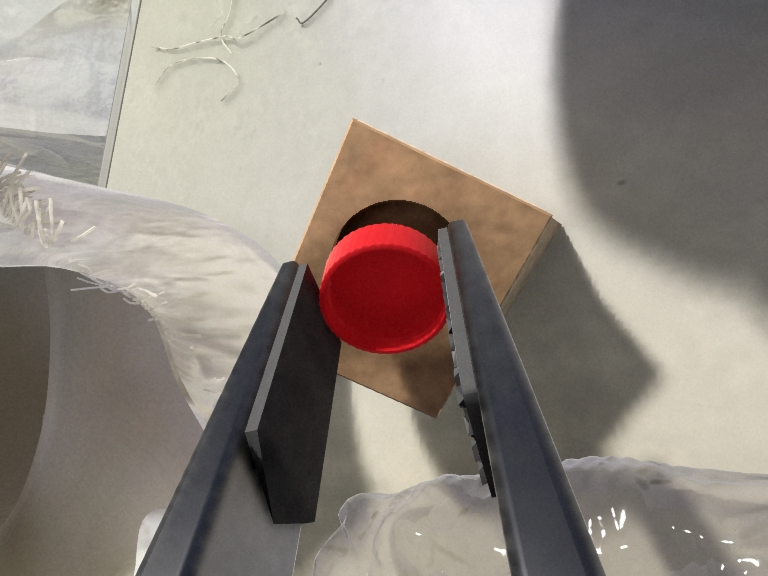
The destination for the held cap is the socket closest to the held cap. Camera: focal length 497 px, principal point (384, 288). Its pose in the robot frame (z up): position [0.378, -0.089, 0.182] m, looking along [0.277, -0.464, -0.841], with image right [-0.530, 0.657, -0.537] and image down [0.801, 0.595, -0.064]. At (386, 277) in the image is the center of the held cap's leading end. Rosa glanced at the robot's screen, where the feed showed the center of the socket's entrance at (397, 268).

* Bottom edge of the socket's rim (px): (396, 332)
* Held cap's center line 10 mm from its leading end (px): (385, 300)
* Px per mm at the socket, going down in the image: 3.7
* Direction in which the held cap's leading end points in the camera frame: [0.02, -0.54, 0.84]
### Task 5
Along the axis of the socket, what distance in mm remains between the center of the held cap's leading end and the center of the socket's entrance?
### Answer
Can't tell exactly when looking along the axis: probably 4 to 18 mm. A look from the side would settle it.
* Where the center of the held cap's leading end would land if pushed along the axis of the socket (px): (388, 268)
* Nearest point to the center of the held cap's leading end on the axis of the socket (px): (395, 277)
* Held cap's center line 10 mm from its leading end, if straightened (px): (383, 288)
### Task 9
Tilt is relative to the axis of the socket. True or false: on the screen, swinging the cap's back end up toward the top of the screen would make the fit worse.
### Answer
False
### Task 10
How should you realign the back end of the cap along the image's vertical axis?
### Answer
Tilt it up
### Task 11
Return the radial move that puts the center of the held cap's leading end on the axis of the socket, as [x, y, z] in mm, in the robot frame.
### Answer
[-1.2, 1.6, -1.1]
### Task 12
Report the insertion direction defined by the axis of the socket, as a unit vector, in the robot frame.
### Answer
[0.00, -0.57, -0.82]
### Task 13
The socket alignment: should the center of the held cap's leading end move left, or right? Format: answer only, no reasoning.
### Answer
Right
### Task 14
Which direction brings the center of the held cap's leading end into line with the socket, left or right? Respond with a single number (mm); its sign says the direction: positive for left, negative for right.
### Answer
-2.3
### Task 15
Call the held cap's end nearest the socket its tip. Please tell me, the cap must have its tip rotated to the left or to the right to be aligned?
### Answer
To the right.
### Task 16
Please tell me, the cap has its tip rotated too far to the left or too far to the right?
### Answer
Too far to the left.
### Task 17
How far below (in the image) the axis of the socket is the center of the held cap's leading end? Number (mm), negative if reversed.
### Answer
0.0
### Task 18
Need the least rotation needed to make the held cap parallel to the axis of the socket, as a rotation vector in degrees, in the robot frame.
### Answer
[11, -10, 7]
